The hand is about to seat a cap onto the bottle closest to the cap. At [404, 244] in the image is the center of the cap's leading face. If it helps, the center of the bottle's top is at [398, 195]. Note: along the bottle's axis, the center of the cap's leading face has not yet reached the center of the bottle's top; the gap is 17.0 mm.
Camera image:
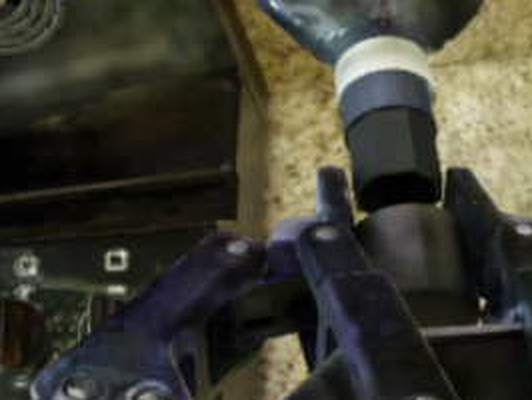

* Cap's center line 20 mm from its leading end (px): [413, 308]
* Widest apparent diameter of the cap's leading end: 123 px
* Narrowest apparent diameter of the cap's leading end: 76 px
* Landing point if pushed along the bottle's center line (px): [398, 191]
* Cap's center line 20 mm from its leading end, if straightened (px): [412, 315]
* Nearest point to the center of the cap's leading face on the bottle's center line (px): [404, 248]
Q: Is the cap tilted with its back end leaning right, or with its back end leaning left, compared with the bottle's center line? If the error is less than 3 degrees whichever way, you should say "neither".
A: neither
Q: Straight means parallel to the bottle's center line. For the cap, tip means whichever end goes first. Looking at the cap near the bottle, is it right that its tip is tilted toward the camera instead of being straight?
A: No
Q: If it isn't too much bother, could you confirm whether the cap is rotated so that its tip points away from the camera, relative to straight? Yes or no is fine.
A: Yes
